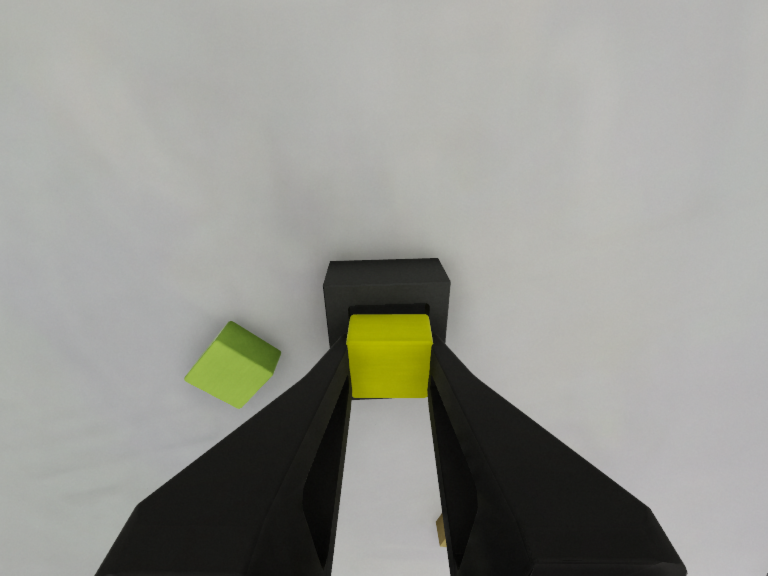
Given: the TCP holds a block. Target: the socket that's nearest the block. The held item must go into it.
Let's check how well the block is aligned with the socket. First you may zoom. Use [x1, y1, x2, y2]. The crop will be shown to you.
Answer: [280, 260, 450, 430]
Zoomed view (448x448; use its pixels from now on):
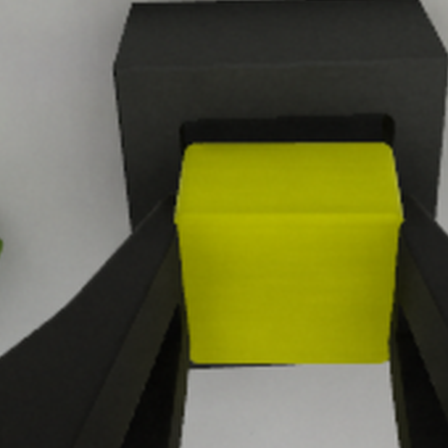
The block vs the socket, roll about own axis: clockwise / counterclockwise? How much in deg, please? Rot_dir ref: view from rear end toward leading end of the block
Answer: 0 degrees
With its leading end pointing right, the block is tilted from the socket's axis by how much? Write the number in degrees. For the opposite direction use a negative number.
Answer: 4
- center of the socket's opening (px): [288, 206]
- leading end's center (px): [288, 216]
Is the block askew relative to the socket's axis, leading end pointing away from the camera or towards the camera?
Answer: towards
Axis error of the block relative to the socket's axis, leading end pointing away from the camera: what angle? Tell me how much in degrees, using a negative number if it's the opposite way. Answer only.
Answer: -7
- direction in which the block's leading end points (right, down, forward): [0.01, -0.56, 0.83]
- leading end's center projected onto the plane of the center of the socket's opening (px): [287, 206]
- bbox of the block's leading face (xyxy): [184, 139, 392, 284]
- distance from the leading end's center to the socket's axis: 0.1 mm
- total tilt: 8 degrees
